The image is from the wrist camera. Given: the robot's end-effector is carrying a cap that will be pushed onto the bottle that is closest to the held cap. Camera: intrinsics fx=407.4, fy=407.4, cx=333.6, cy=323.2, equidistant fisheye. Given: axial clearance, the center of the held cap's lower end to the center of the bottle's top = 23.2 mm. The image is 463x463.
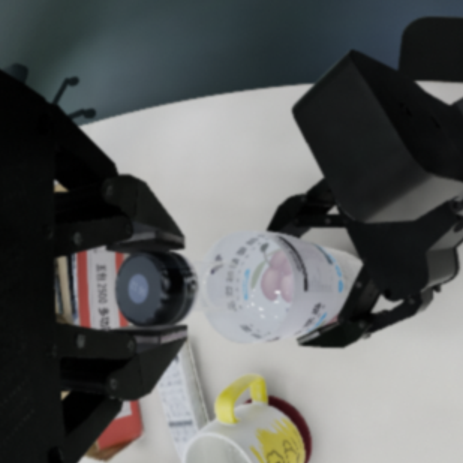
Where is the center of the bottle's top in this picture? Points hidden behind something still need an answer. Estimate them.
[200, 286]
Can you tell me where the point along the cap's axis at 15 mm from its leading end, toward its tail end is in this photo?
[147, 288]
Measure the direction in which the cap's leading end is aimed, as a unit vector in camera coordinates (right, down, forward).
[0.29, -0.08, 0.95]
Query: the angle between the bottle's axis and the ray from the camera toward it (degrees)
39
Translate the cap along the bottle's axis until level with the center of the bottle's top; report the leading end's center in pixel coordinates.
[203, 287]
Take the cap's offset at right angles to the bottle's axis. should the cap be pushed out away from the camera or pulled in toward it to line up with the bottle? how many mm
pushed out away from the camera, 1.7 mm
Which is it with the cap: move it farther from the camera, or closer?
Move it farther from the camera, 1.7 mm.
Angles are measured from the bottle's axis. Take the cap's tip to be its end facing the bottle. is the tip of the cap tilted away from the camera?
yes
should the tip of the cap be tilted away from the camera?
no
